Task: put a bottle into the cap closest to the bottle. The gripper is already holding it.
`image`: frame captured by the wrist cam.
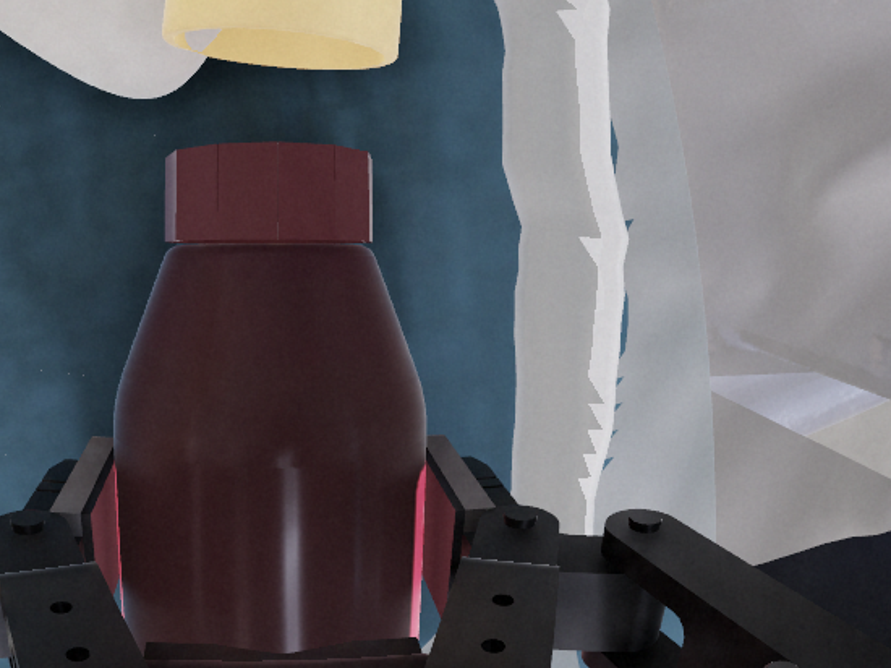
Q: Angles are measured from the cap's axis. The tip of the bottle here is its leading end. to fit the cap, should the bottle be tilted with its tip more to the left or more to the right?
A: right

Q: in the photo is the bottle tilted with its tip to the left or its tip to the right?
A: left

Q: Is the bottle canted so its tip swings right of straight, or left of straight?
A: Left

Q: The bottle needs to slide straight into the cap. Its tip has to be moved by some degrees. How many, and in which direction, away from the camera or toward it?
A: 6 degrees, toward the camera.

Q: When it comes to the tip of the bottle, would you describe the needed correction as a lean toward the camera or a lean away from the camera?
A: Toward
